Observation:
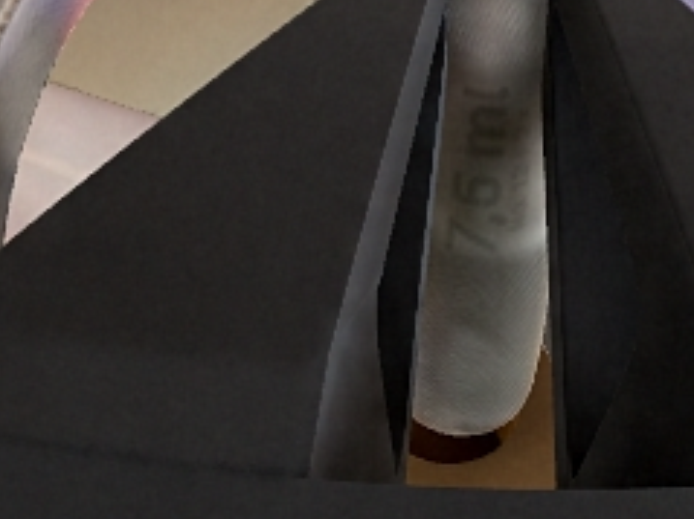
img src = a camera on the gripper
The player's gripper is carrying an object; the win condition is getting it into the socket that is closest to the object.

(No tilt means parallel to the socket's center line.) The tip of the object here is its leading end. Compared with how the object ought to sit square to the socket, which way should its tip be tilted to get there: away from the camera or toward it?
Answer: Away from the camera

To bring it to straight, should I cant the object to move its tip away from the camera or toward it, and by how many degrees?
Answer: Tip away from the camera, 8°

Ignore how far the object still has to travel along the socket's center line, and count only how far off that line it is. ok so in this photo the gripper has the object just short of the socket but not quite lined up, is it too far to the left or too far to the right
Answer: too far to the right

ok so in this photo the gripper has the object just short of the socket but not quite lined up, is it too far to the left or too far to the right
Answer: too far to the right
